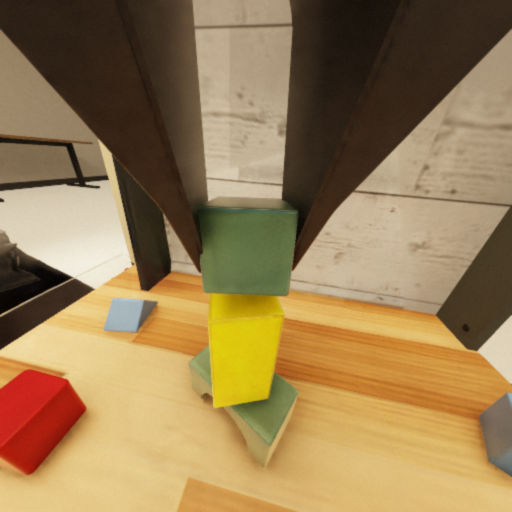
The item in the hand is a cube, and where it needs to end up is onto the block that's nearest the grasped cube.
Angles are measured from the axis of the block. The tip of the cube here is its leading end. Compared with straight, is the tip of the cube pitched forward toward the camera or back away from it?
The tip is pitched forward toward the camera.
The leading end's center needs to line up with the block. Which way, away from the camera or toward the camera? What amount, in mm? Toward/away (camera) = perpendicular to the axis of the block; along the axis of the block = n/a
toward, 0.2 mm
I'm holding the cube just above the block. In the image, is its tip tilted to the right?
Yes
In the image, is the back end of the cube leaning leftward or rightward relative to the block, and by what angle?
Leftward, 2°
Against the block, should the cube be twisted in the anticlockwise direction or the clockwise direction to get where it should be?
anticlockwise
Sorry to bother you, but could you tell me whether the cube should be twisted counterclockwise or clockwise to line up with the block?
Counterclockwise
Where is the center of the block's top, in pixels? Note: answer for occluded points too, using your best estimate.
[243, 292]
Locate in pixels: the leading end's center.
[248, 275]
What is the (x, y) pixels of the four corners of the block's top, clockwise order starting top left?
[210, 275], [267, 272], [285, 314], [207, 321]
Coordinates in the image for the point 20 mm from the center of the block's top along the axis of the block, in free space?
[245, 250]
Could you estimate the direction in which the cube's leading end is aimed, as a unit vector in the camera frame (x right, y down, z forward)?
[-0.03, 0.92, 0.39]
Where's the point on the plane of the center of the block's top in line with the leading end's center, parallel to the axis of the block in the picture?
[247, 292]
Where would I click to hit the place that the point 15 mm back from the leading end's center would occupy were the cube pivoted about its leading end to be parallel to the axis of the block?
[250, 241]
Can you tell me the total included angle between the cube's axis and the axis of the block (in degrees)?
5 degrees
